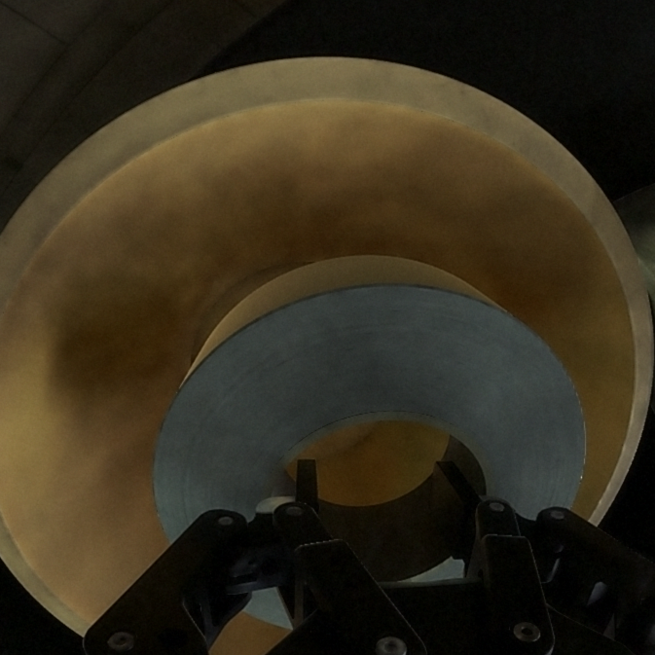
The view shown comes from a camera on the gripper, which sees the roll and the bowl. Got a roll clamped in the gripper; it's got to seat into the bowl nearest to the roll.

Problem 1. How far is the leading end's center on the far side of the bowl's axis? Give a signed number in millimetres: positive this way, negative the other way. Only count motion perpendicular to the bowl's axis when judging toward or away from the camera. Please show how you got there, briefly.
Leading end at (364, 439), bowl at (333, 455)
Gap along the axis ≈ 13.4 mm
Pushed straight in, it lands at (358, 424)
Its miss has a component of 20.5 px closer to the camera
Scale that way ≈ 1.82 px/mm
Offset = 20.5 / 1.82 = 11.3 mm
So: -11.3

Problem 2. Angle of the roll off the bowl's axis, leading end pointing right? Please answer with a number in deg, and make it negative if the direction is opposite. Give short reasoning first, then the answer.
Leading end at (364, 439)
30 mm back along its center line: (373, 483)
If it were straight, that would be at (382, 480)
The difference has a component of 8.7 px left
At about 2.67 px/mm, that's 8.7 / 2.67 = 3.3 mm
Its back end leans asin(3.3 / 30) = 6° that way, so its leading end points right
So: +6

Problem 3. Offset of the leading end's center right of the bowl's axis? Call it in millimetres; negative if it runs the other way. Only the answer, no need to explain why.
+15.9

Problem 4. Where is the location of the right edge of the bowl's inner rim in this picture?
(569, 368)

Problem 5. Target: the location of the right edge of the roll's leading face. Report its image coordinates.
(532, 389)

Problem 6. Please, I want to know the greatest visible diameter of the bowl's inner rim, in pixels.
512 px

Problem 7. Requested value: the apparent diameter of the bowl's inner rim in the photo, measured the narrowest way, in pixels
454 px

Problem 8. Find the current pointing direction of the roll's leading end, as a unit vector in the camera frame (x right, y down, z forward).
[-0.03, -0.52, 0.86]

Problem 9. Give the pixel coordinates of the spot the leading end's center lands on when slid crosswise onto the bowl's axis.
(337, 471)
